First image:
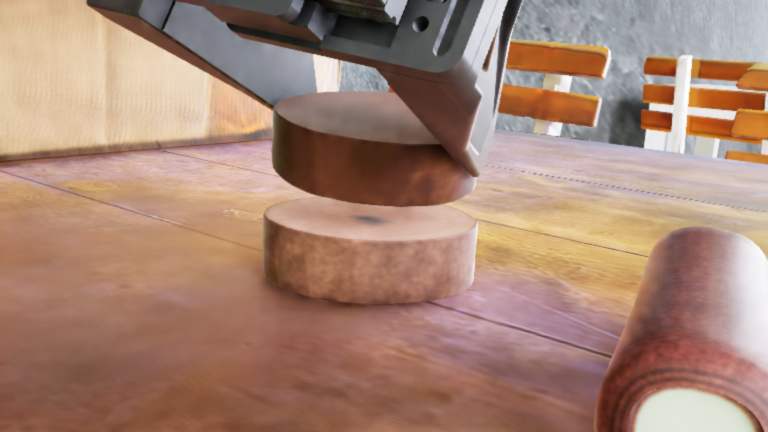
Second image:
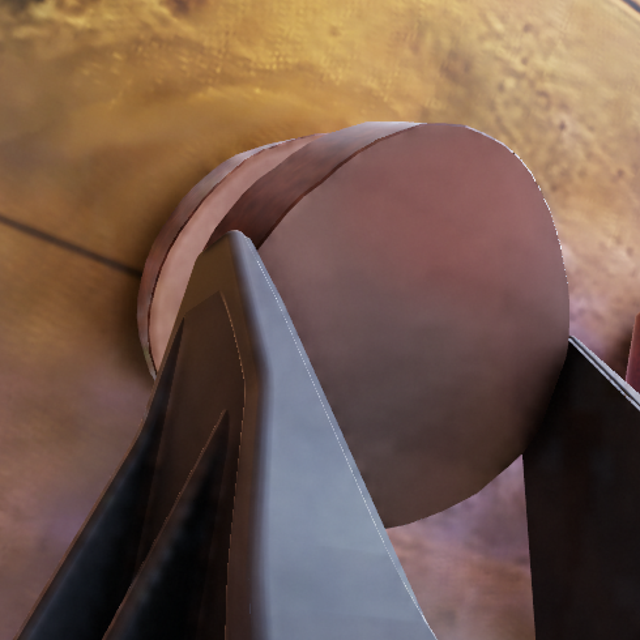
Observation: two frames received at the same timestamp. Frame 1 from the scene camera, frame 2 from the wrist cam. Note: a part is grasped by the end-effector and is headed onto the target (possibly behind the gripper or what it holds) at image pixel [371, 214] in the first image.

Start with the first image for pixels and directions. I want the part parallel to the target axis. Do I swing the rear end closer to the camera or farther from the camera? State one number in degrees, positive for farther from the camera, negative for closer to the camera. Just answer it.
+8
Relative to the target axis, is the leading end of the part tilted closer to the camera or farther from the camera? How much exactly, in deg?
farther, 8 deg
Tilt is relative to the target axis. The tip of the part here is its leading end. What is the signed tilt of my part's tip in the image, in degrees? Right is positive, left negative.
-2°
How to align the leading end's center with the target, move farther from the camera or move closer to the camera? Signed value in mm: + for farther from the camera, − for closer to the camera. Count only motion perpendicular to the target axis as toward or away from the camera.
-0.7
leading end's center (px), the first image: (375, 170)
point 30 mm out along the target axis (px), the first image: (377, 122)
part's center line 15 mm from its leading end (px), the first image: (380, 124)
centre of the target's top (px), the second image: (328, 305)
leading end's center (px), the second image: (359, 310)
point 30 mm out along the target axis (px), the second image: (394, 327)
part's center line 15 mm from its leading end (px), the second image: (401, 334)
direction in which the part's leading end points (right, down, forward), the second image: [-0.46, -0.22, 0.86]
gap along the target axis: 14.6 mm
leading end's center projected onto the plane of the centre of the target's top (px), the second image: (330, 301)
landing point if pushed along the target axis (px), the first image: (373, 214)
